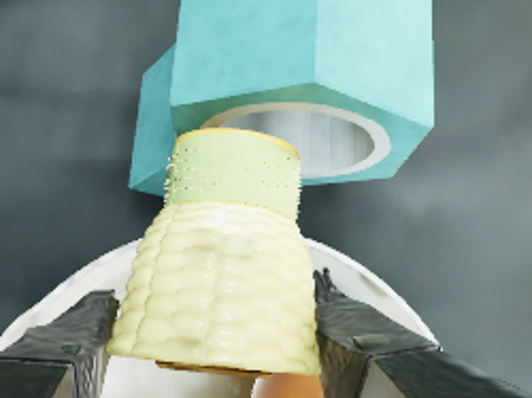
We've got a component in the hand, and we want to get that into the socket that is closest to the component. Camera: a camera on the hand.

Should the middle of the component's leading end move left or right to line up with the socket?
Right

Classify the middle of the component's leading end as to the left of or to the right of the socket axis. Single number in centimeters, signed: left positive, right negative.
1.15

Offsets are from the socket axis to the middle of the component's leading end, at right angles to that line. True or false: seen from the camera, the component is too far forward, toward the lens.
True

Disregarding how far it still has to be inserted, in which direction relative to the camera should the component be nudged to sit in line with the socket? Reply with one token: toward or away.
away

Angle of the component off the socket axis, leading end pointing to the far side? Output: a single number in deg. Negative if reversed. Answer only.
-2
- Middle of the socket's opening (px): (293,145)
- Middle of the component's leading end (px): (236,150)
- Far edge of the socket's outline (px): (288,173)
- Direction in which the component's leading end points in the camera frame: [0.10, -0.96, 0.25]
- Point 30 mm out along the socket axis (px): (286,283)
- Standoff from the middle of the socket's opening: 0.65 cm
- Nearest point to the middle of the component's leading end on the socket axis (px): (291,173)
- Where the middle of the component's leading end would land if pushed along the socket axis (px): (239,120)
